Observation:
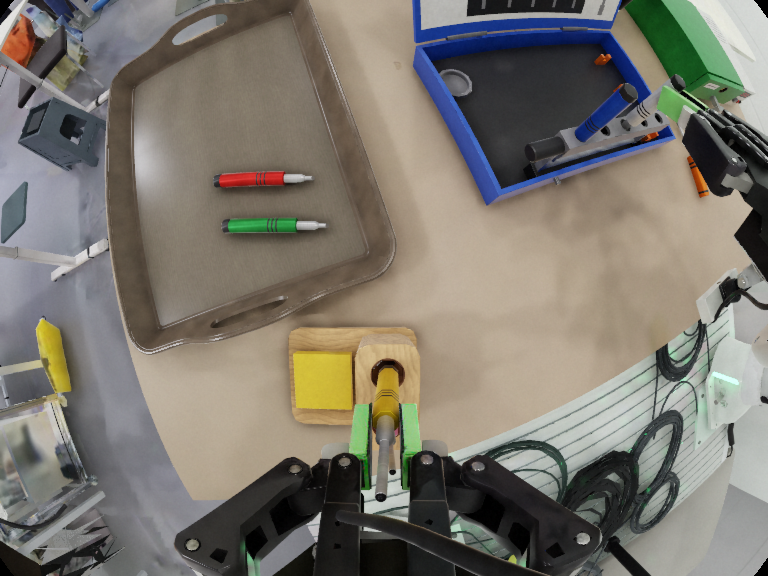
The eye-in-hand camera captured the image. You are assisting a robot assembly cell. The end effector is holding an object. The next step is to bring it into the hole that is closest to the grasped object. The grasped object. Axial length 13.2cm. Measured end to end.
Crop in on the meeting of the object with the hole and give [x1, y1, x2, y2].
[330, 320, 430, 420]
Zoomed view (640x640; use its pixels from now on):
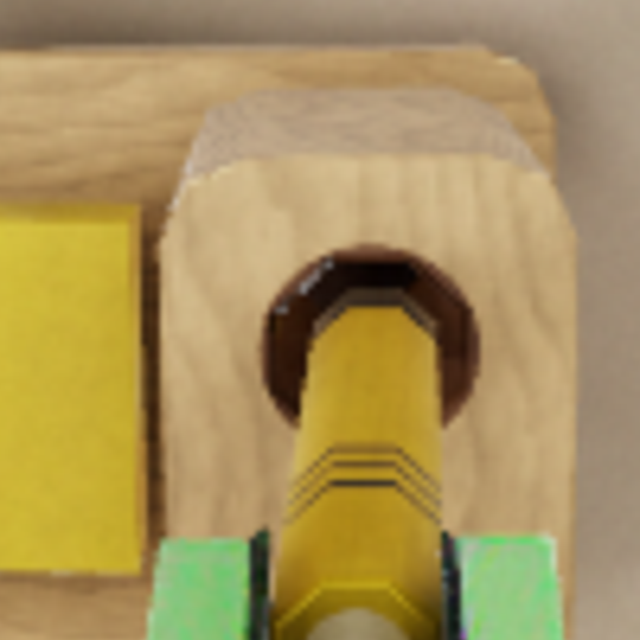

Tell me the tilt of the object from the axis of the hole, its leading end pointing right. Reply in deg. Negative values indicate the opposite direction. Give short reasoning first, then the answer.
Leading end at (375, 343)
50 mm back along its center line: (364, 525)
If it were straight, that would be at (398, 483)
The difference has a component of 33.1 px left
At about 11.79 px/mm, that's 33.1 / 11.79 = 2.8 mm
Its rear end leans asin(2.8 / 50) = 3° that way, so its leading end points right
Answer: 3

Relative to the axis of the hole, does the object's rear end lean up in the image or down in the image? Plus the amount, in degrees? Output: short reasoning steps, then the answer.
Leading end at (375, 343)
50 mm back along its center line: (364, 525)
If it were straight, that would be at (398, 483)
The difference has a component of 42.5 px down in the image
At about 10.97 px/mm, that's 42.5 / 10.97 = 3.9 mm
Its rear end leans asin(3.9 / 50) = 4° that way, so its leading end points up in the image
Answer: down, 4°

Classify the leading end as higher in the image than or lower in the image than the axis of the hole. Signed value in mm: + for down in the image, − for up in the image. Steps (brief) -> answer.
Leading end at (375, 343), hole at (370, 352)
Gap along the axis ≈ 3.5 mm
Pushed straight in, it lands at (374, 335)
Its miss has a component of 16.8 px up in the image
Scale that way ≈ 8.73 px/mm
Offset = 16.8 / 8.73 = 1.9 mm
Answer: -1.9
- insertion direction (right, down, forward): [-0.02, 0.02, 1.00]
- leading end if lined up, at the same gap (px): (371, 360)
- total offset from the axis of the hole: 2.0 mm
